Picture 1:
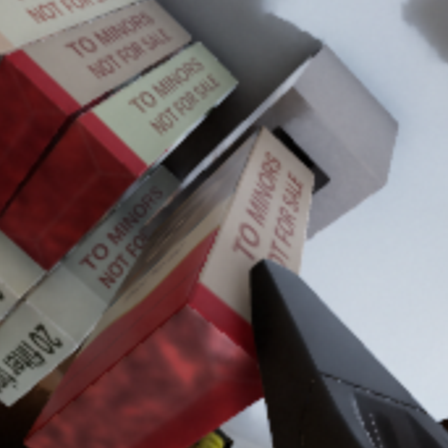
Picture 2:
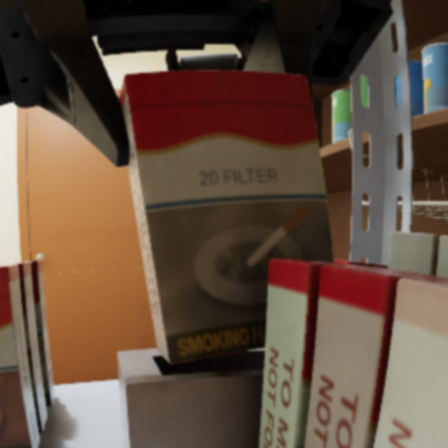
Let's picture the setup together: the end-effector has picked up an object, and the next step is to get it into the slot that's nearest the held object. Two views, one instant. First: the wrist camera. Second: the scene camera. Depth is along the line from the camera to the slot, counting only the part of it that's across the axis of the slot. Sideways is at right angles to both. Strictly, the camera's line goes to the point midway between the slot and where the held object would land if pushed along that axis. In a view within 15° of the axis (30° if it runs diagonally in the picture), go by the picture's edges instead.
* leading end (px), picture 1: (229, 205)
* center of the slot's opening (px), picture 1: (245, 203)
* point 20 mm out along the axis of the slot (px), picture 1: (225, 234)
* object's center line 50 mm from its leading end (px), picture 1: (190, 297)
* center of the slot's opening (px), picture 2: (241, 360)
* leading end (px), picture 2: (248, 343)
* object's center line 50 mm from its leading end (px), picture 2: (228, 189)
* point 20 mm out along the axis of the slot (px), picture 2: (243, 300)
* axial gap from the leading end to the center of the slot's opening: 6.6 mm
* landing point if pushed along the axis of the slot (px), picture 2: (247, 363)
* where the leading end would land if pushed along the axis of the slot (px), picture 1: (235, 196)
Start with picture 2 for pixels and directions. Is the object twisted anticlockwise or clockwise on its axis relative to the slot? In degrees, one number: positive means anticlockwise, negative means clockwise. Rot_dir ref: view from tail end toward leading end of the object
1
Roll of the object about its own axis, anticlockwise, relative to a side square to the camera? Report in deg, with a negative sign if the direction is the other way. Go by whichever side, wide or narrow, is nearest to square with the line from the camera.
19
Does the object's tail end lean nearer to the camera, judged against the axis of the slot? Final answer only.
no
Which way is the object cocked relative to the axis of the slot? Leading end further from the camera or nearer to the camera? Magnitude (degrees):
nearer, 2°
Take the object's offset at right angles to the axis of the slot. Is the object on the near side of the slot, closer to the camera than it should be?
Yes
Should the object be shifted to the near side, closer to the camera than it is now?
No
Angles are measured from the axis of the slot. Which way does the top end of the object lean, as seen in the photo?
Left
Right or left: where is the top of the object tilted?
left
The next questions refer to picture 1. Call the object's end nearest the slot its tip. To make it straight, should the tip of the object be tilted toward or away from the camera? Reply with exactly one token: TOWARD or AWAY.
TOWARD
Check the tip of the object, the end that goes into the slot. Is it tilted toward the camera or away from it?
Away from it
